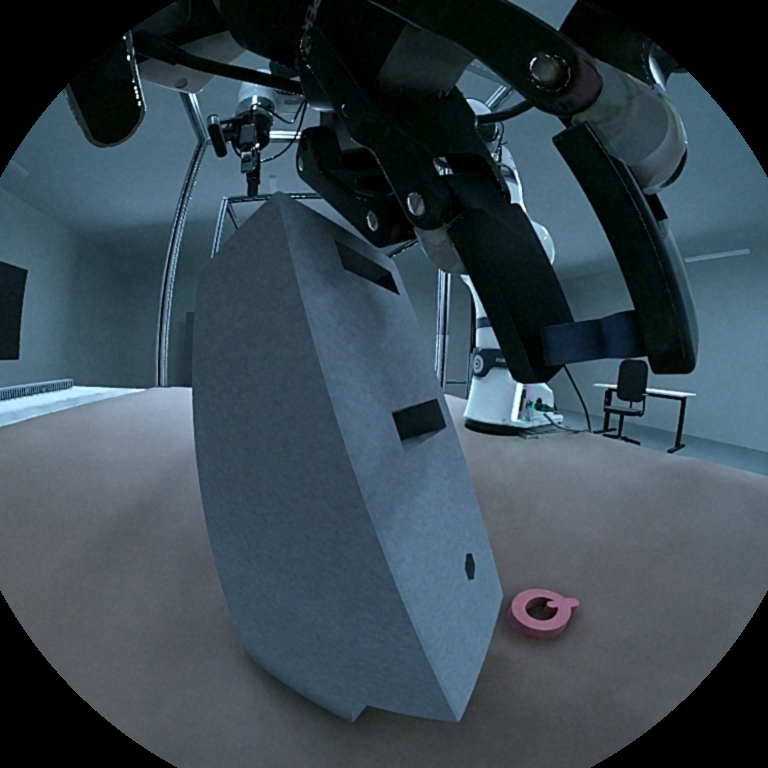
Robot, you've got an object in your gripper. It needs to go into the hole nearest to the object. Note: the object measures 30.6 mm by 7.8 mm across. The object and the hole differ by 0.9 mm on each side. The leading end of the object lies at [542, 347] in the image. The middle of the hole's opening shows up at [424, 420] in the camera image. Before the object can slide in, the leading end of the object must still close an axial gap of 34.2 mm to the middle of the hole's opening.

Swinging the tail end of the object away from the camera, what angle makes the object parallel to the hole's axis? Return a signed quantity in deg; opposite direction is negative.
-6

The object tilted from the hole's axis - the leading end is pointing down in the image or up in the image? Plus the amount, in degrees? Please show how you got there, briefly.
Leading end at [542, 347]
20 mm back along its center line: [627, 335]
If it were straight, that would be at [624, 314]
The difference has a component of 19.8 px down in the image
At about 4.83 px/mm, that's 19.8 / 4.83 = 4.1 mm
Its tail end leans asin(4.1 / 20) = 12° that way, so its leading end points up in the image
Answer: 12 degrees up

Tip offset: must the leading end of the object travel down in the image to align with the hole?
Yes

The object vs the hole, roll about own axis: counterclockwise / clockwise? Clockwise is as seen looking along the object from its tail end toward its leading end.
Counterclockwise

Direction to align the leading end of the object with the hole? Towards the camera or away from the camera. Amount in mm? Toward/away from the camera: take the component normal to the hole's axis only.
8.9 mm away
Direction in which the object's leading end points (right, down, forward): [-0.92, 0.13, 0.37]
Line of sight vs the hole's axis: 68 degrees
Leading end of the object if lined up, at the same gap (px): [550, 377]
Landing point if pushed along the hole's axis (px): [402, 399]
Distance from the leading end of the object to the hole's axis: 11.2 mm
